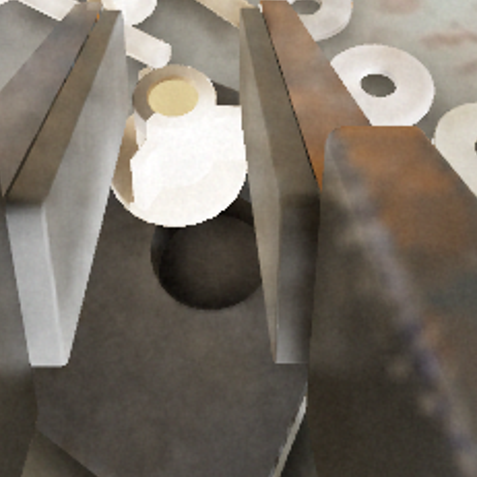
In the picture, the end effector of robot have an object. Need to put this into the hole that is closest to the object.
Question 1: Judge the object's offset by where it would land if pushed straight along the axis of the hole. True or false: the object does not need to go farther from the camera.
True
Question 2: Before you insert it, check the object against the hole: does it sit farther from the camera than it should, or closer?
Farther
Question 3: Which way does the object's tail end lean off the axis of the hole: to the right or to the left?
Right
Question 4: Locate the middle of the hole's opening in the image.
[211, 246]
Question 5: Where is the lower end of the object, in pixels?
[177, 161]
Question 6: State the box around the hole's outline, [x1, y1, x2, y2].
[150, 191, 272, 310]
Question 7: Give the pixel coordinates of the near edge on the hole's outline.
[225, 308]
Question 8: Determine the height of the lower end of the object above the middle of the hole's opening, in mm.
26.4
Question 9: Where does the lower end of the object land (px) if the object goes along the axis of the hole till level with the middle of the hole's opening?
[194, 230]
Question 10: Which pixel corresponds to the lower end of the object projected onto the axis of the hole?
[196, 178]
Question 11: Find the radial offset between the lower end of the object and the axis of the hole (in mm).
4.8
